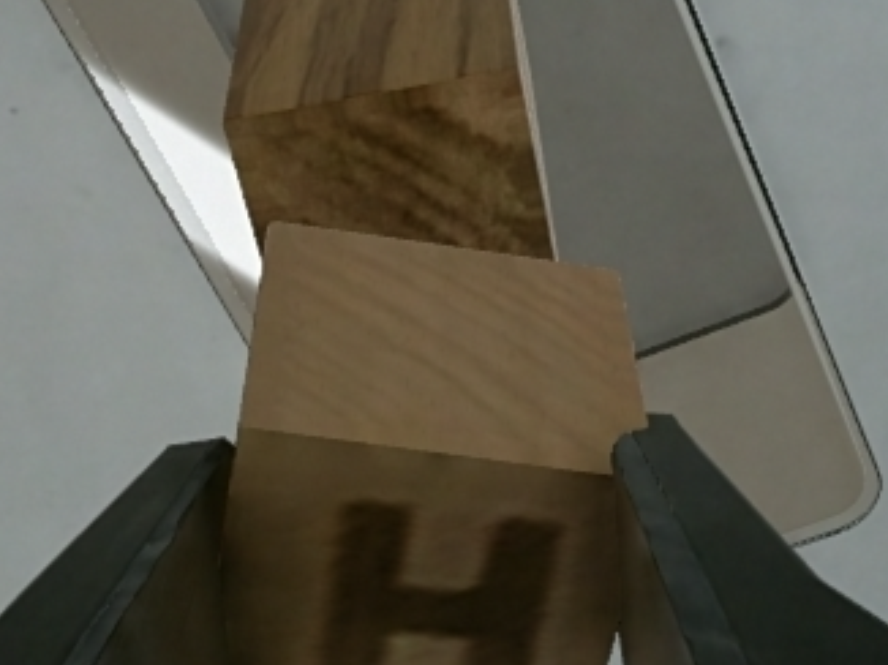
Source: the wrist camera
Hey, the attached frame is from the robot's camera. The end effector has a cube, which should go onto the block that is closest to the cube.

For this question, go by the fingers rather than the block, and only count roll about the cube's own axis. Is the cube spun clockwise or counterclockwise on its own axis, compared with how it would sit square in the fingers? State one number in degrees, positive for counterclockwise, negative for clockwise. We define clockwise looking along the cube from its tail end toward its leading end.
-13
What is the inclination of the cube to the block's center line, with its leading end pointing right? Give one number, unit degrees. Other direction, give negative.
+1
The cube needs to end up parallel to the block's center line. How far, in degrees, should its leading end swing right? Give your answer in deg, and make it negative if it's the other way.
-1
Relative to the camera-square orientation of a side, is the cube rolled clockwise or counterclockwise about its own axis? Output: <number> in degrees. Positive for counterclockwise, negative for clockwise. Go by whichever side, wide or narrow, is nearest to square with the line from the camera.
-9
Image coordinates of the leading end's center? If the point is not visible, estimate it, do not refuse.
(417, 390)
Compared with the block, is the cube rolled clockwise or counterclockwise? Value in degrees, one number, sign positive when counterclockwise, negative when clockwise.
-21
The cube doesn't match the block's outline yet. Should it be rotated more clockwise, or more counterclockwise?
It should be rotated more counterclockwise.
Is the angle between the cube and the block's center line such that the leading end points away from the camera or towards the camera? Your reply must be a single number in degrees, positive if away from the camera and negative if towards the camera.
+1
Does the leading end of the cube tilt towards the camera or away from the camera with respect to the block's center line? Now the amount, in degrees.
away, 1 degree
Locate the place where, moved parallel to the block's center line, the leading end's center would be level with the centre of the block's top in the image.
(414, 227)
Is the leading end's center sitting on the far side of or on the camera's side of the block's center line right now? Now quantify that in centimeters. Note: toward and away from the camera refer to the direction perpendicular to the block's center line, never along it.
0.0 cm
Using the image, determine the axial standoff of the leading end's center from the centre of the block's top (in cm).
2.8 cm
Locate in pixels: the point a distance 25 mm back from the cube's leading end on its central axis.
(417, 577)
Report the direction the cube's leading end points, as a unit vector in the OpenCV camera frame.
[-0.02, -0.47, 0.88]
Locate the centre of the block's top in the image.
(399, 223)
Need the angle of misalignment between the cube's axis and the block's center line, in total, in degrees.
2 degrees
